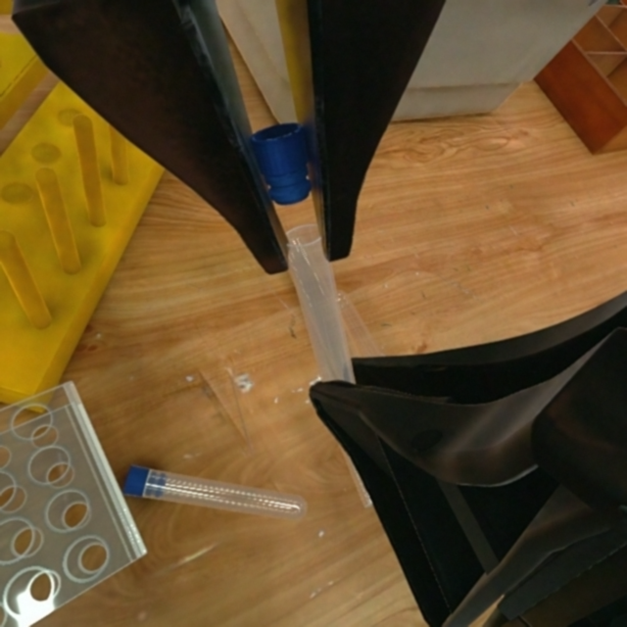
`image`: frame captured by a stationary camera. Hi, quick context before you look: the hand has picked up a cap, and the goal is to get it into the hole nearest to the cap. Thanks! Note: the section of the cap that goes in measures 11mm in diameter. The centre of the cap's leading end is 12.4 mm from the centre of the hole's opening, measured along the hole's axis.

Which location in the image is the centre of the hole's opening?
[303, 235]
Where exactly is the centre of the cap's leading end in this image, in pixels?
[292, 197]
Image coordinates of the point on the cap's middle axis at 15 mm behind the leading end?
[277, 138]
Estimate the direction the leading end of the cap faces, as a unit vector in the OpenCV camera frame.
[0.20, 0.78, 0.59]
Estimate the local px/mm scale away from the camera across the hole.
1.6
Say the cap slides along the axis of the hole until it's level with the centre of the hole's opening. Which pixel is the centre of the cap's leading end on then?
[302, 239]
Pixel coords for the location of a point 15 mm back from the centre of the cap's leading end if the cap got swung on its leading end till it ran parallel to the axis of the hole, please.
[277, 138]
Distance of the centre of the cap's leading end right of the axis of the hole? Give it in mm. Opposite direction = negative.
-0.6
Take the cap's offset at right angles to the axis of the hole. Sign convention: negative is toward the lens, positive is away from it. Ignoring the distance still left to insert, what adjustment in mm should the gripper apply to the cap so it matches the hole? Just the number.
2.7
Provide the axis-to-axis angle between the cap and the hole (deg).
0 deg
